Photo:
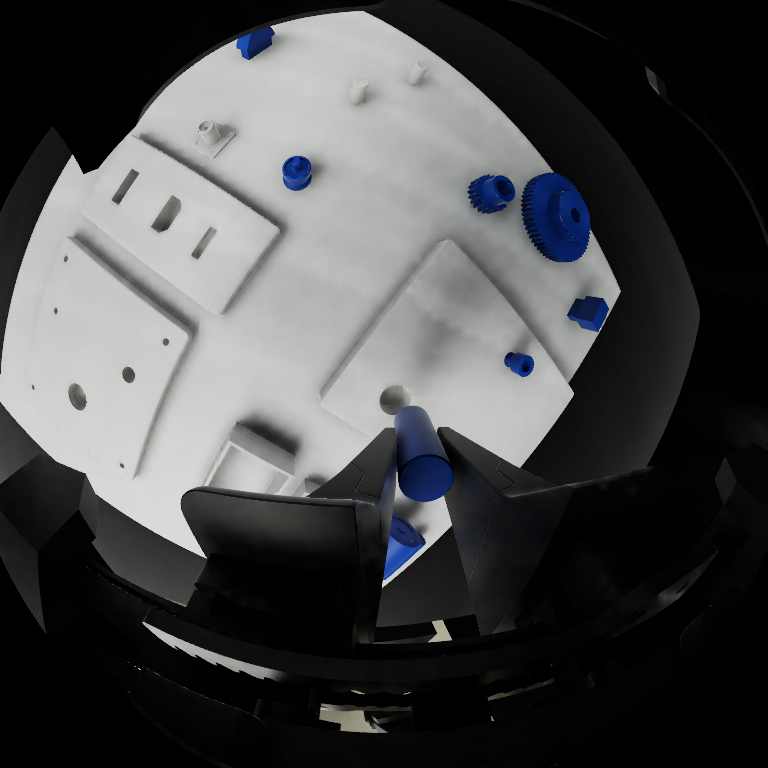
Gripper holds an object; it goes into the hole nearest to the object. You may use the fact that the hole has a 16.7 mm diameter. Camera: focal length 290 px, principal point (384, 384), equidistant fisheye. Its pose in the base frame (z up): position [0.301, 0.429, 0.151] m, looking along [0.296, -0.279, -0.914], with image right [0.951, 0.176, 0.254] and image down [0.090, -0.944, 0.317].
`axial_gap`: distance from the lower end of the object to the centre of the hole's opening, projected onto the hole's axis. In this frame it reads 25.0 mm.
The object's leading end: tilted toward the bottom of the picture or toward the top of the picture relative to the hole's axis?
Down
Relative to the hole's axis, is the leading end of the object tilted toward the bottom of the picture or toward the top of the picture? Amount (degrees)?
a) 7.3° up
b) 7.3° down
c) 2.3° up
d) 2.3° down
b
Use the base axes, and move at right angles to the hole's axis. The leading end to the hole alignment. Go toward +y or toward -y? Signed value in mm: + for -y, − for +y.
-0.8
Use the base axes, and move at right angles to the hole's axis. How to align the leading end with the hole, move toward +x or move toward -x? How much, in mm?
0.1 mm -x
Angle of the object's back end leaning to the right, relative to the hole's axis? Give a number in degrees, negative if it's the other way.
-15.0
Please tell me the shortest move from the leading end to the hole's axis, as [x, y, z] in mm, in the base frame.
[-0.1, 0.8, 0.0]
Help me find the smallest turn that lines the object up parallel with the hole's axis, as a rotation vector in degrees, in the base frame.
[5, 16, 0]
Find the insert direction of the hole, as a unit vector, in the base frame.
[0.00, 0.00, -1.00]
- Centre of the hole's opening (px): (395, 400)
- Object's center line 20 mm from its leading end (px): (416, 440)
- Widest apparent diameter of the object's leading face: 37 px
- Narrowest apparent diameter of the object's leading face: 34 px
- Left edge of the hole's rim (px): (379, 401)
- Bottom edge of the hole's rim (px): (395, 415)
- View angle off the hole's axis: 27.9°
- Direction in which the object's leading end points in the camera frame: [0.01, -0.20, 0.98]
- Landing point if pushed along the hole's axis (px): (395, 401)
